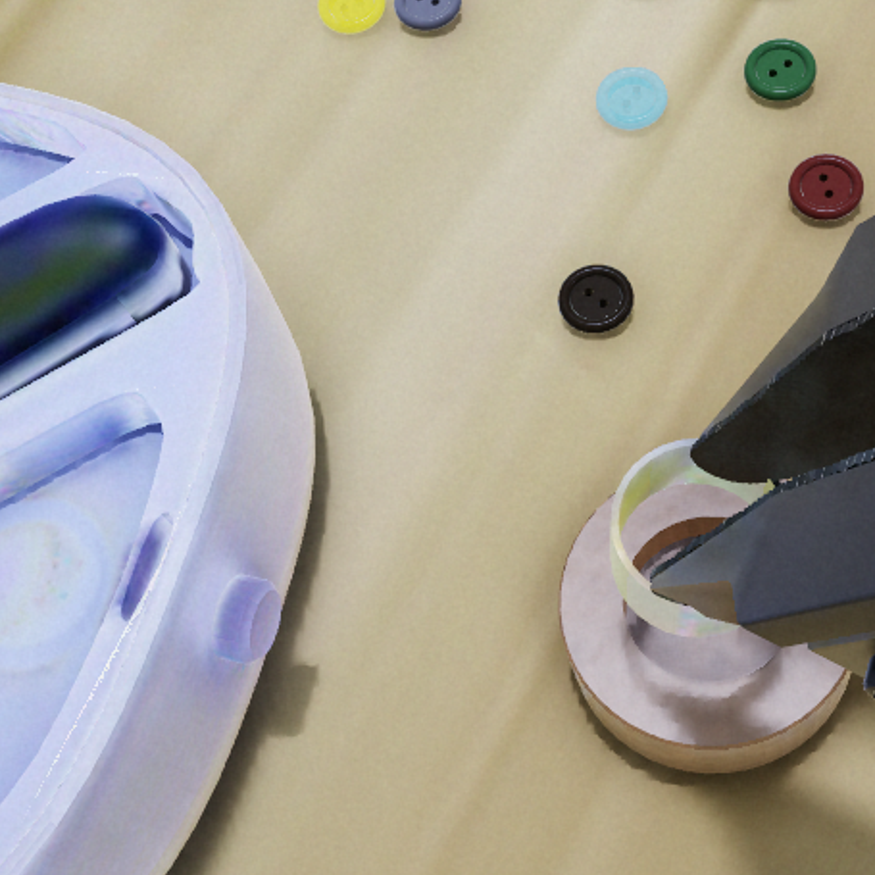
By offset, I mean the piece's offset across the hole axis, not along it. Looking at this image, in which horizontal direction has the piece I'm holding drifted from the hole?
To the left.

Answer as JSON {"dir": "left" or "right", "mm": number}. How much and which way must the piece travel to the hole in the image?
{"dir": "right", "mm": 1}

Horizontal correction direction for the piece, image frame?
right

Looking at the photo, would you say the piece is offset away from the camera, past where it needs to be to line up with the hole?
No

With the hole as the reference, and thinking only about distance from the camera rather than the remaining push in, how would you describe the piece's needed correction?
Further from the camera

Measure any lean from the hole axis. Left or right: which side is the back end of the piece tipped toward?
Right

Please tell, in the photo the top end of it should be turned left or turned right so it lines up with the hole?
left

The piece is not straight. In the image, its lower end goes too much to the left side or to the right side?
left
